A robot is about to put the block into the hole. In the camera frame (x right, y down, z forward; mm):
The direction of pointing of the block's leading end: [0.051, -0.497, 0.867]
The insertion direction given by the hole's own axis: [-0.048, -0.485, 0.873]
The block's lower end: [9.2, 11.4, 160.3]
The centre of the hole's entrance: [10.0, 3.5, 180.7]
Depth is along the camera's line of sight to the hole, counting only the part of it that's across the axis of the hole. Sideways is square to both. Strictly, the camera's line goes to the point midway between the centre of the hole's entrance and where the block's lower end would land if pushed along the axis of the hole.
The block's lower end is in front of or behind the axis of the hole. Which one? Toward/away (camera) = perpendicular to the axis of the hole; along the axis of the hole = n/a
In front
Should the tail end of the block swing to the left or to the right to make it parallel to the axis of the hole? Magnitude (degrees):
Right, 6 degrees
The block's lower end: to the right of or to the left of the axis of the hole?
Left
